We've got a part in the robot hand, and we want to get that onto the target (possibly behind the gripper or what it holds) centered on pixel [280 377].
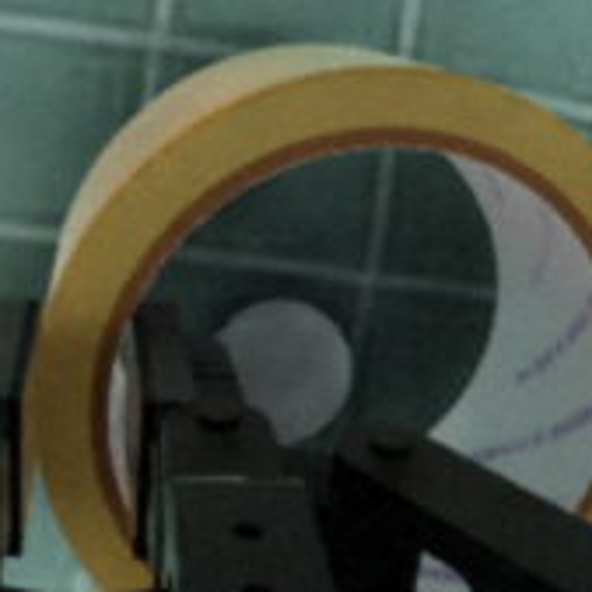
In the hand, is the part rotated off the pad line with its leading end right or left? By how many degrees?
Right, 1 degree
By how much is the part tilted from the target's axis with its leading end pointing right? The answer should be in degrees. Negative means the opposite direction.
1
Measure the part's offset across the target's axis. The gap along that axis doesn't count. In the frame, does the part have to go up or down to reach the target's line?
It has to go down in the frame.
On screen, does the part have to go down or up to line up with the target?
Down
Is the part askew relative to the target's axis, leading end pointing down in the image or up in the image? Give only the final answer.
Up
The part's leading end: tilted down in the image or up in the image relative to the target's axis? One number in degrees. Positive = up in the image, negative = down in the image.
4
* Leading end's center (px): (309, 302)
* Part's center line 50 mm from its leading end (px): (370, 403)
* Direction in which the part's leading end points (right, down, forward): [0.03, -0.24, 0.97]
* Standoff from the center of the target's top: 0.32 cm
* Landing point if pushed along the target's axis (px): (306, 298)
